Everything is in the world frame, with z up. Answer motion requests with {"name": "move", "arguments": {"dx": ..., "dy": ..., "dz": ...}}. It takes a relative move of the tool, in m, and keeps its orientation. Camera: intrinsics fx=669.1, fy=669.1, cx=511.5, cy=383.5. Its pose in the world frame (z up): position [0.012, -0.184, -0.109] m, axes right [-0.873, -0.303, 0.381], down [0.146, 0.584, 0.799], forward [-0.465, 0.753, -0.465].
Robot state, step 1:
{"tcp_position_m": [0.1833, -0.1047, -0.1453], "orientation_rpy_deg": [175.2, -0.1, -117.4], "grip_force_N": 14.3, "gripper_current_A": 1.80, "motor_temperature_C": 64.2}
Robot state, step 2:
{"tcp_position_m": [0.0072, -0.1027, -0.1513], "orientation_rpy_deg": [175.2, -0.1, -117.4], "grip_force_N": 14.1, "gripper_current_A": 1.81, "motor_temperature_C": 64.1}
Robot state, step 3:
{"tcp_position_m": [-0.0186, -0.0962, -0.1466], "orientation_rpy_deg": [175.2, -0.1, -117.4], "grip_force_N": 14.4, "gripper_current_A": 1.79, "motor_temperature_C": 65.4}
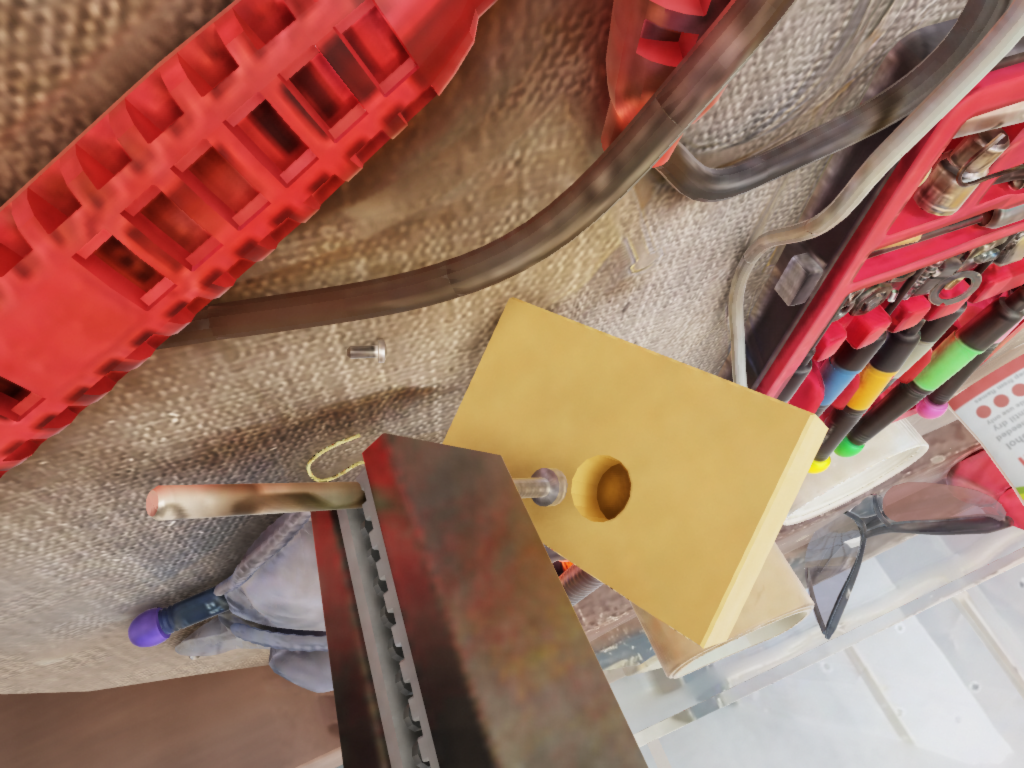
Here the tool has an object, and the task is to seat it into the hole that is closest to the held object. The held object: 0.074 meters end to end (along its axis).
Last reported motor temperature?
65.4 C
